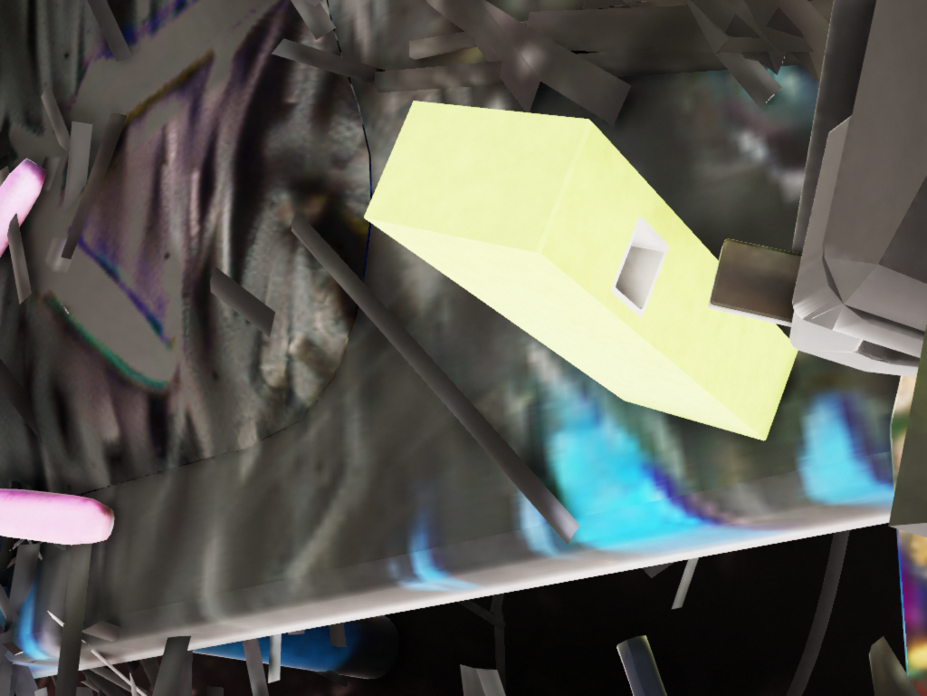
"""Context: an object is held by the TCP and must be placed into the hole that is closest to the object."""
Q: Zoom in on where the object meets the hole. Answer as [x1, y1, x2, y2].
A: [550, 120, 810, 380]
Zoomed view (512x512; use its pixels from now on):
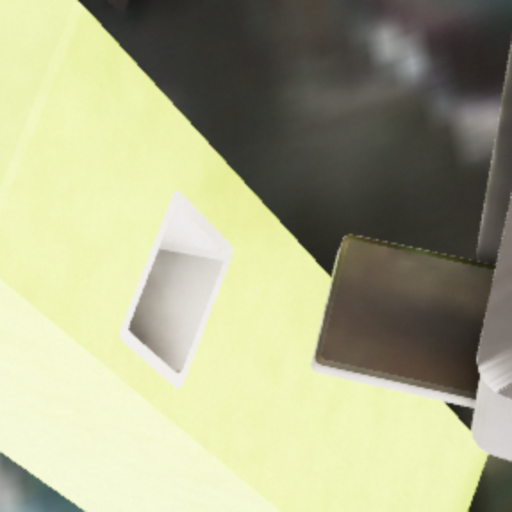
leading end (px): (326, 303)
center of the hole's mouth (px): (178, 291)
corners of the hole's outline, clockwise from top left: (175, 203), (226, 255), (180, 376), (127, 330)
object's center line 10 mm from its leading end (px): (446, 329)
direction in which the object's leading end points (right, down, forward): [-0.95, -0.23, 0.19]
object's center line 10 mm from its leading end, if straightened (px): (436, 324)
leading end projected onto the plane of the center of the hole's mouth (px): (161, 271)
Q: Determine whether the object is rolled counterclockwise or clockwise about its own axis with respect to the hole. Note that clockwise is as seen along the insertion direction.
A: counterclockwise
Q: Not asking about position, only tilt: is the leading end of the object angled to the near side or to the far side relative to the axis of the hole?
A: near side
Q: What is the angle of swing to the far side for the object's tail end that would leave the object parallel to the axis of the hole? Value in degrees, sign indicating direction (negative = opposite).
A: -27
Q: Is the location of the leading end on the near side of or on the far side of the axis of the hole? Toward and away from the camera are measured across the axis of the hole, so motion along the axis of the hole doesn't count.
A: near side
